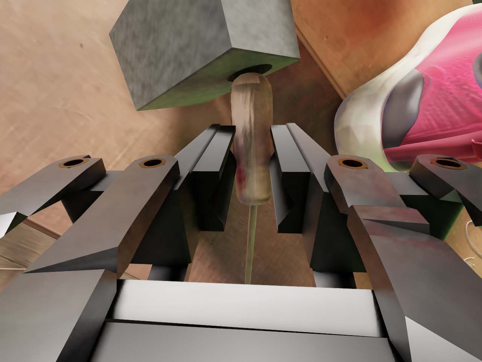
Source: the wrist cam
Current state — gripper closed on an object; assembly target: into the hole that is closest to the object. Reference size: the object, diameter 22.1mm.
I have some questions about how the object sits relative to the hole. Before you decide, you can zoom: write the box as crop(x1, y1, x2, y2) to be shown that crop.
crop(190, 50, 380, 240)
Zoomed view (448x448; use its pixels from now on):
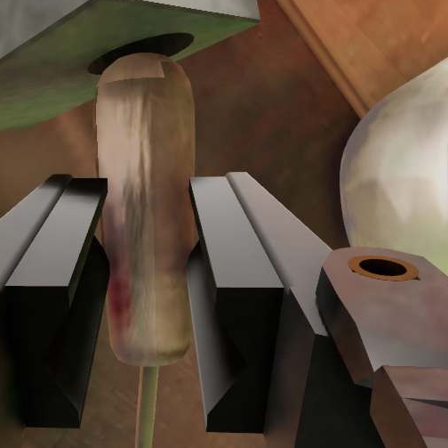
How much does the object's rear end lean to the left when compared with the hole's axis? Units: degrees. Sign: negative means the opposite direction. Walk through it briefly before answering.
Leading end at (142, 56)
50 mm back along its center line: (148, 285)
If it were straight, that would be at (192, 279)
The difference has a component of 43.8 px to the left
At about 4.21 px/mm, that's 43.8 / 4.21 = 10.4 mm
Its rear end leans asin(10.4 / 50) = 12° that way, so its leading end points to the right
Answer: +12
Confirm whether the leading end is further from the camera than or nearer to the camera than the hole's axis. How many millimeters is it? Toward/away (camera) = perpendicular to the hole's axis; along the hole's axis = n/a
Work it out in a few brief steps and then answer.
Leading end at (142, 56), hole at (140, 55)
Gap along the axis ≈ 1.0 mm
Pushed straight in, it lands at (140, 51)
Its miss has a component of 3.7 px nearer to the camera
Scale that way ≈ 1.13 px/mm
Offset = 3.7 / 1.13 = 3.3 mm
Answer: 3.3 mm nearer
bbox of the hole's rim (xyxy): [87, 32, 193, 74]
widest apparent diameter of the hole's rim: 112 px
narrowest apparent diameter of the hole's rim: 27 px
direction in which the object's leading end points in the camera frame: [-0.04, -0.97, -0.25]
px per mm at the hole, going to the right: 4.6
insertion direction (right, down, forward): [-0.25, -0.94, -0.23]
